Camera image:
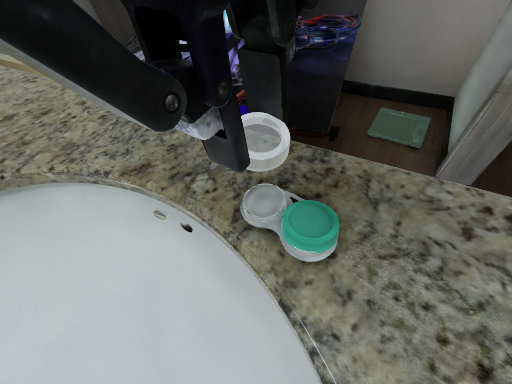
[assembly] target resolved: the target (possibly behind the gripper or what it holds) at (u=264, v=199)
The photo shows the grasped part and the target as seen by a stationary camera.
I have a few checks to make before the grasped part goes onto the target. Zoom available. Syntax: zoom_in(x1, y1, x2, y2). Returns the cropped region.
zoom_in(170, 110, 320, 260)
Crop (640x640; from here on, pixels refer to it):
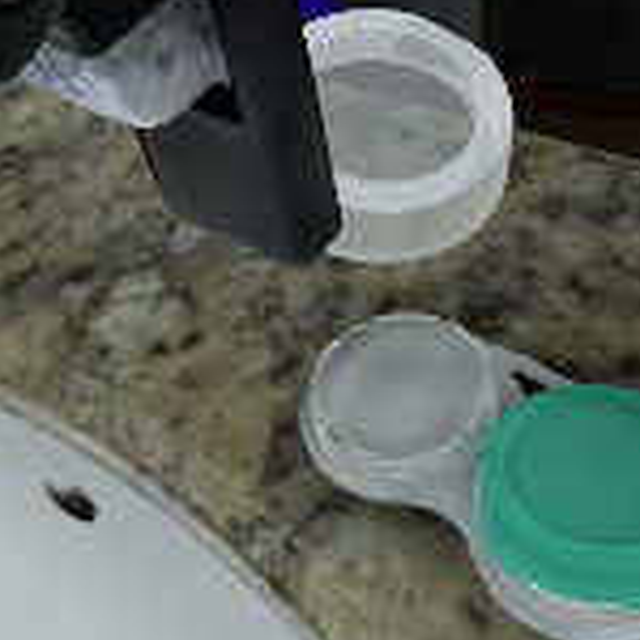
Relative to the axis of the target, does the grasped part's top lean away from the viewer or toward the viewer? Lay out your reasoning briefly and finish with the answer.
If it were straight, the grasped part would be seen about 50° from end-on
It's seen about 39° from end-on
Its top leans 50 - 39 = 11° toward the viewer, so its leading end points away from the viewer
Answer: Toward
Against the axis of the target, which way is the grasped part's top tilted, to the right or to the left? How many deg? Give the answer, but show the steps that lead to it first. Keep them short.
Leading end at (376, 152)
10 mm back along its center line: (382, 95)
If it were straight, that would be at (368, 84)
The difference has a component of 12.7 px to the right
At about 8.91 px/mm, that's 12.7 / 8.91 = 1.4 mm
Its top leans asin(1.4 / 10) = 8° that way, so its leading end points to the left
Answer: 8 deg right
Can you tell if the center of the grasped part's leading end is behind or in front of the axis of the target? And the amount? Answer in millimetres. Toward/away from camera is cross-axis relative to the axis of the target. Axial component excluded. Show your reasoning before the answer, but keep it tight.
Leading end at (376, 152), target at (401, 382)
Gap along the axis ≈ 36.9 mm
Pushed straight on, it lands at (399, 345)
Its miss has a component of 37.6 px away from the viewer
Scale that way ≈ 5.38 px/mm
Offset = 37.6 / 5.38 = 7.0 mm
Answer: 7.0 mm behind
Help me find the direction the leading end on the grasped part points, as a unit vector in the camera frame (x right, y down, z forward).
[-0.06, 0.47, 0.88]
